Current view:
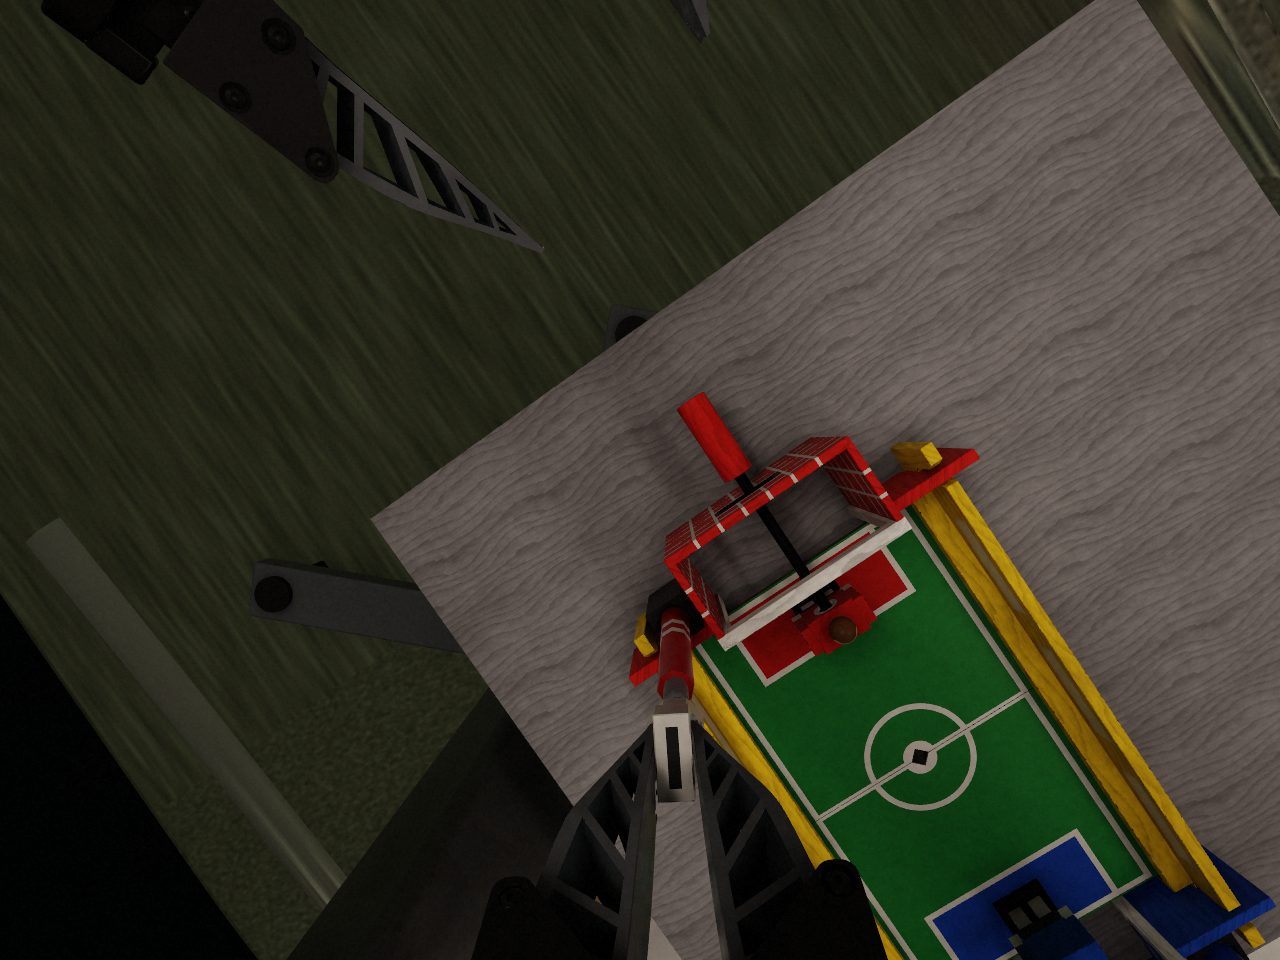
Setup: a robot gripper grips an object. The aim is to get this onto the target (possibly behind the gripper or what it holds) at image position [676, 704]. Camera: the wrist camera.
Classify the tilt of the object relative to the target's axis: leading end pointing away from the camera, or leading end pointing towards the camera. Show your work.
If it were straight, the object would be seen about 25° from end-on
It's seen about 11° from end-on
Its tail end leans 25 - 11 = 14° towards the camera, so its leading end points away from the camera
Answer: away

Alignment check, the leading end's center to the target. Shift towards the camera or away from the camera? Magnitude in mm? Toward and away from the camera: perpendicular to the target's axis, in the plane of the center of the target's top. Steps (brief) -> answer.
Leading end at [677, 725], target at [676, 704]
Gap along the axis ≈ 13.6 mm
Pushed straight on, it lands at [676, 706]
Its miss has a component of 2.2 px away from the camera
Scale that way ≈ 3.03 px/mm
Offset = 2.2 / 3.03 = 0.7 mm
Answer: towards, 0.7 mm

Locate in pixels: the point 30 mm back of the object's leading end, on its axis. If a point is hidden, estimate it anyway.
[674, 749]

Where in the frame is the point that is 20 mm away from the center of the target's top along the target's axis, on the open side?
[676, 733]

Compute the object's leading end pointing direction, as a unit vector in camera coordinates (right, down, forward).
[0.08, 0.18, 0.98]

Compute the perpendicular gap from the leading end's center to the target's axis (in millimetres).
0.7 mm
